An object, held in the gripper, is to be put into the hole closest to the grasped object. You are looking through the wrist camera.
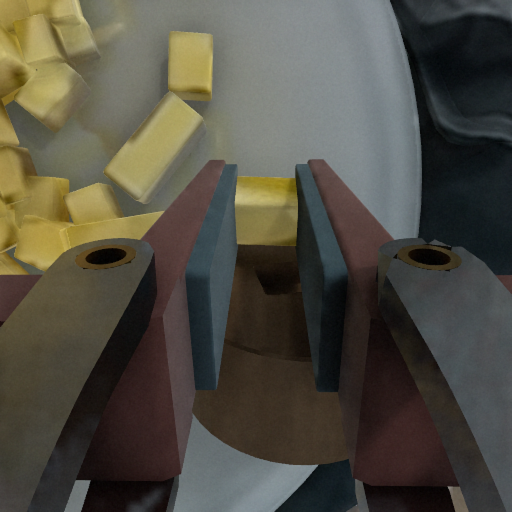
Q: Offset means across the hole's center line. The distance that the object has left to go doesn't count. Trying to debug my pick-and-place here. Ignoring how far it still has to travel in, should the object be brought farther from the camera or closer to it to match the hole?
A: Closer
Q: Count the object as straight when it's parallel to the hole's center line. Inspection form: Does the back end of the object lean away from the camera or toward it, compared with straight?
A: The back end leans 12° toward the camera.
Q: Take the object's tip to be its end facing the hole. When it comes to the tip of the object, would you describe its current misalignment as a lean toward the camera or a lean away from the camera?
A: Away
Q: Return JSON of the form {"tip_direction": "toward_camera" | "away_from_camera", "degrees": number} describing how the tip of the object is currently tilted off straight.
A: {"tip_direction": "away_from_camera", "degrees": 12}
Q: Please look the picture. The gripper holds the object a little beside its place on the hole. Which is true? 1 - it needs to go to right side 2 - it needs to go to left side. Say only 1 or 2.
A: 1
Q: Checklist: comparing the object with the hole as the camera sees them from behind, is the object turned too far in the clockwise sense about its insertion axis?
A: Yes
